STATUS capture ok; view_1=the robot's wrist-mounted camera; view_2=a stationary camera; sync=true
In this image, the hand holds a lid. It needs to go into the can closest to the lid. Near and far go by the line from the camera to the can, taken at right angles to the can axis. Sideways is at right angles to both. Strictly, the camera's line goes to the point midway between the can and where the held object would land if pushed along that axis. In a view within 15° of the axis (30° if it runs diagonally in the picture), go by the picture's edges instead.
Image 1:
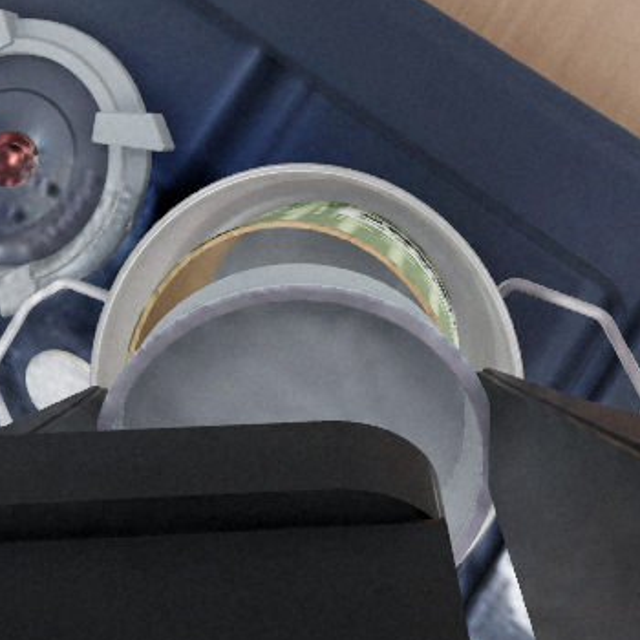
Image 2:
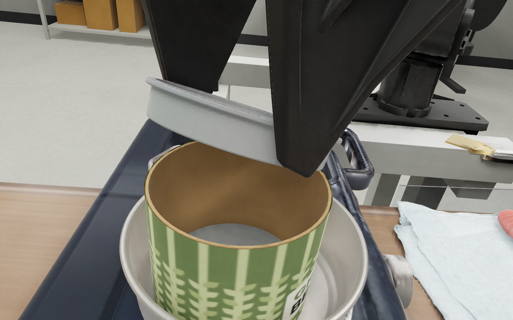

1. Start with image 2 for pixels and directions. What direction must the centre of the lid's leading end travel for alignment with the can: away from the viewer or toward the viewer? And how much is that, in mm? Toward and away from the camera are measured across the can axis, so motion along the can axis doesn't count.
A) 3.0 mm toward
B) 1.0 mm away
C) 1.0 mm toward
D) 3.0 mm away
A

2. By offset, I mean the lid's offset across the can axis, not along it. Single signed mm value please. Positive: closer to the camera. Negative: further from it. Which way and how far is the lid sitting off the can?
-3.0

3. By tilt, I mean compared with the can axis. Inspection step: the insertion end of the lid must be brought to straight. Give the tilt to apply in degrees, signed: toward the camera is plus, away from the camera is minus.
-22°

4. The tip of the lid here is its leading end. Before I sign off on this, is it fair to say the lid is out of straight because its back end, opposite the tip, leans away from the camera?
Yes

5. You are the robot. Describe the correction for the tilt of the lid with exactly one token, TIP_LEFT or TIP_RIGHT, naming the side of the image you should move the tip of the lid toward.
TIP_RIGHT

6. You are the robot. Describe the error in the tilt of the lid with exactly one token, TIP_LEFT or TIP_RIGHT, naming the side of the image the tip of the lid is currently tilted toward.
TIP_LEFT

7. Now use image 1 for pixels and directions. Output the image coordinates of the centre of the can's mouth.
(286, 397)

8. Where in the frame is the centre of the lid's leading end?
(294, 421)

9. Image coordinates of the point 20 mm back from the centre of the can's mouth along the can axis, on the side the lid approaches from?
(266, 432)

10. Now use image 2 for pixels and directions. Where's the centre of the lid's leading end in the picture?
(236, 139)

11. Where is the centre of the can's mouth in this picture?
(240, 180)

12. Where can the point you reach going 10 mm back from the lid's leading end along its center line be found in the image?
(245, 110)

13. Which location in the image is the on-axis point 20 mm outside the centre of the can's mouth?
(244, 128)

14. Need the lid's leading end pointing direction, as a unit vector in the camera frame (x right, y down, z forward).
[-0.31, 0.94, 0.16]

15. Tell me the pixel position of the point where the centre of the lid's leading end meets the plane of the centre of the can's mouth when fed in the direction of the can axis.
(234, 174)

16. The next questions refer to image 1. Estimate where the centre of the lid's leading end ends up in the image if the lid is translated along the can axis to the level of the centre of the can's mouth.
(306, 397)

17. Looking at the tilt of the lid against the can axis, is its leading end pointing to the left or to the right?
left
